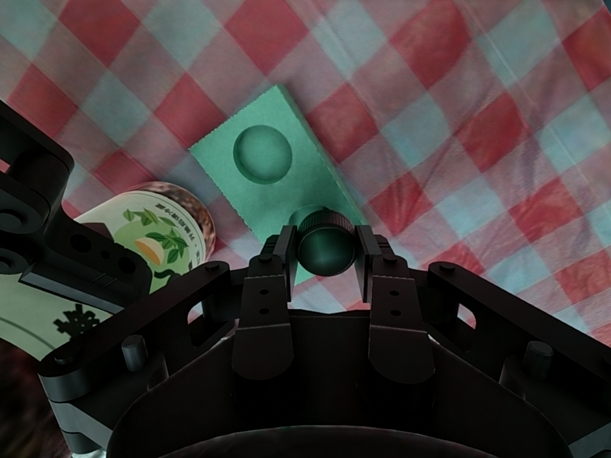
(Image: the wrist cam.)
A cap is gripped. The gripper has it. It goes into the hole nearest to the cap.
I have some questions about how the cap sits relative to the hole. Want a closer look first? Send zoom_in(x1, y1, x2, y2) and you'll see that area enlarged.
zoom_in(260, 160, 410, 310)
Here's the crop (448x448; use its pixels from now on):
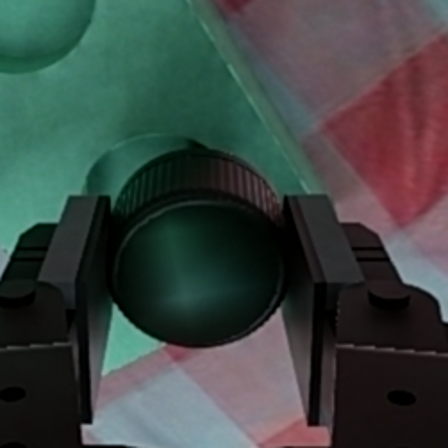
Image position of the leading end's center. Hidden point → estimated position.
x=197, y=225
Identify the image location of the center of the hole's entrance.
x=160, y=209
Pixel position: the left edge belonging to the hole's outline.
x=79, y=203
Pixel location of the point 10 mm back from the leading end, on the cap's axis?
x=197, y=253
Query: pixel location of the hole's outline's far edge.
x=156, y=279
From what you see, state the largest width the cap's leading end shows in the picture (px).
172
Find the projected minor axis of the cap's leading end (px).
151
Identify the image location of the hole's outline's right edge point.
x=242, y=214
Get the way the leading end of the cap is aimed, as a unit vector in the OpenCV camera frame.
[0.05, -0.45, 0.89]
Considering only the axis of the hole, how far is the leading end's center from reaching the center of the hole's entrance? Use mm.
13 mm
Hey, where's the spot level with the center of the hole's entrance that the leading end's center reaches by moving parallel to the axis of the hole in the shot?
x=197, y=193
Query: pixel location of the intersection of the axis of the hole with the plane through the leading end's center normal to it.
x=157, y=241
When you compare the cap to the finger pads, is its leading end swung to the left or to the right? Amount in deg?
0 deg
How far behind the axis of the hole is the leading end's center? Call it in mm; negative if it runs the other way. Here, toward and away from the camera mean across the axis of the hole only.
-4
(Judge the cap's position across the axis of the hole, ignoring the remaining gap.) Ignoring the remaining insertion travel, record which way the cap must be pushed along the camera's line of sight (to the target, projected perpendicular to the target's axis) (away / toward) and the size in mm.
Away, 4 mm
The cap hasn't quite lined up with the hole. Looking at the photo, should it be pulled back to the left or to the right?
It should be pulled back to the left.
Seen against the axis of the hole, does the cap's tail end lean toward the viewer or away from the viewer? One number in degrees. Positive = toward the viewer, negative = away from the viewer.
-1
